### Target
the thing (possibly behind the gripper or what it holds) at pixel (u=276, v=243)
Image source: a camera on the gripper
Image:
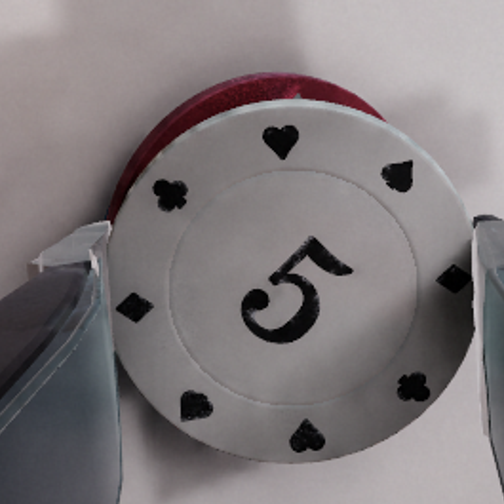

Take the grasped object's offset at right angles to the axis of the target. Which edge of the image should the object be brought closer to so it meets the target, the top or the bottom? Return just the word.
top
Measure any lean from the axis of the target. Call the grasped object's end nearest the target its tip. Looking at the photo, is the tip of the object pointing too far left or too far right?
It's pointing too far right.
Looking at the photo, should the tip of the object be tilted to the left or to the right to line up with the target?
To the left.
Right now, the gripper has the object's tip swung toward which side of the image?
Right
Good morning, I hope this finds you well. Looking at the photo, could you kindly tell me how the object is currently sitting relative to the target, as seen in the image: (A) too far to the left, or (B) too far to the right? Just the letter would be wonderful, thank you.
A
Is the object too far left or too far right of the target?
left
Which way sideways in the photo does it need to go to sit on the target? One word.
right
